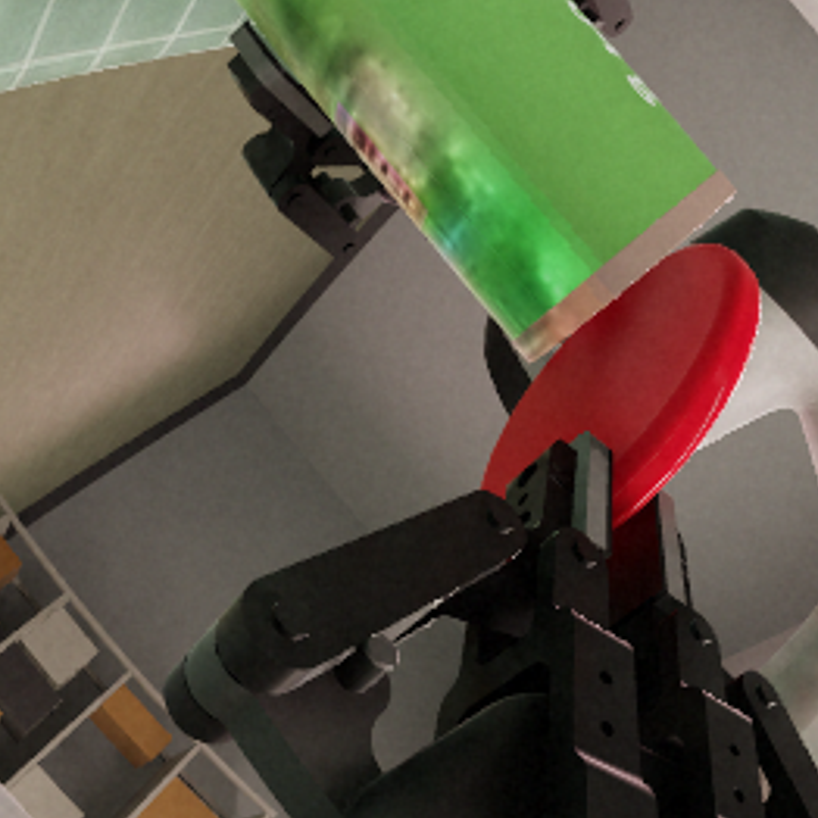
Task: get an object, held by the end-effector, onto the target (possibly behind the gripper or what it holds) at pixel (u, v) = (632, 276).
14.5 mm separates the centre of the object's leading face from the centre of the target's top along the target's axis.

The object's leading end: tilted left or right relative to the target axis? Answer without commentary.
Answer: left

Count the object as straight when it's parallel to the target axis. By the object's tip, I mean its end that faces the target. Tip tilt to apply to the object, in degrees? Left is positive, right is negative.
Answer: -8.7°

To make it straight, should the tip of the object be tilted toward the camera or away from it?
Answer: The tip should be tilted 14.0° away from the camera.

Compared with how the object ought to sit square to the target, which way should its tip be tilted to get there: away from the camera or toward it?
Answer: Away from the camera

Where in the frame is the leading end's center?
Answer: x=593, y=381

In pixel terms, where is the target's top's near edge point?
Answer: x=643, y=275

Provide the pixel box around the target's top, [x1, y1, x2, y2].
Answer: [528, 191, 737, 364]

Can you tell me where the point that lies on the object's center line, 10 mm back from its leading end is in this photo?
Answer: x=621, y=404

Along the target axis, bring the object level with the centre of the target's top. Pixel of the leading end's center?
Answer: x=557, y=338

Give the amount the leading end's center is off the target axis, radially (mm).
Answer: 25.6 mm
